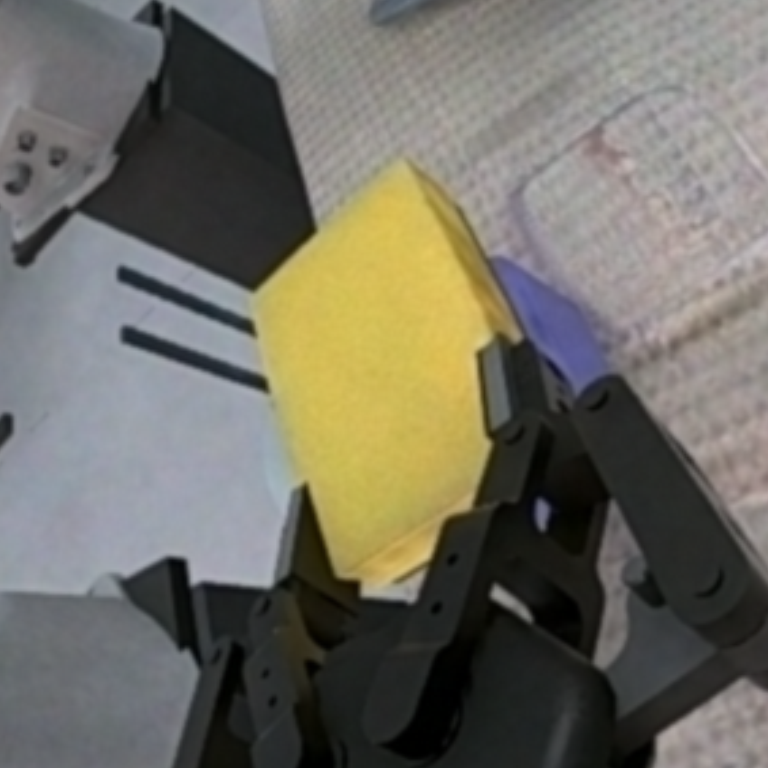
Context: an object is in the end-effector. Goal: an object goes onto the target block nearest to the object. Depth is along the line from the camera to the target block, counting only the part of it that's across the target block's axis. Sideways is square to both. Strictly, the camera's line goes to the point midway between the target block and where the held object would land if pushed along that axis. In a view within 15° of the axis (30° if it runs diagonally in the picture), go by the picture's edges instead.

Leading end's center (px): [429, 384]
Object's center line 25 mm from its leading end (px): [373, 358]
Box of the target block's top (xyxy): [339, 248, 575, 537]
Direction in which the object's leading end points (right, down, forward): [0.58, 0.24, 0.78]
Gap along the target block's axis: 1.48 cm
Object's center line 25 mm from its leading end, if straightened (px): [374, 359]
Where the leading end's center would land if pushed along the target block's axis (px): [457, 397]

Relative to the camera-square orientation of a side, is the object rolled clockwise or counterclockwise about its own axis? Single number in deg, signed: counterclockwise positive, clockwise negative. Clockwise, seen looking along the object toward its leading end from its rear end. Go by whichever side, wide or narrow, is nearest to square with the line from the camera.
-35.6

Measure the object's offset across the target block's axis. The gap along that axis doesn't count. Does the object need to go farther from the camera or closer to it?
Farther from the camera, by 6.1 mm.

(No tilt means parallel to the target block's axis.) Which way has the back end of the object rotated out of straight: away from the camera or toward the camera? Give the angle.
Away from the camera, 1.5°

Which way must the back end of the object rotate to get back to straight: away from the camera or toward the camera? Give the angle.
Toward the camera, 1.5°

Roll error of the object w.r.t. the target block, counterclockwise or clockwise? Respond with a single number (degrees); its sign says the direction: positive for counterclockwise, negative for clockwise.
2.7

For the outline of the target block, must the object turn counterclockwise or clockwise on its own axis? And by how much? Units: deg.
Clockwise, 2.7 deg
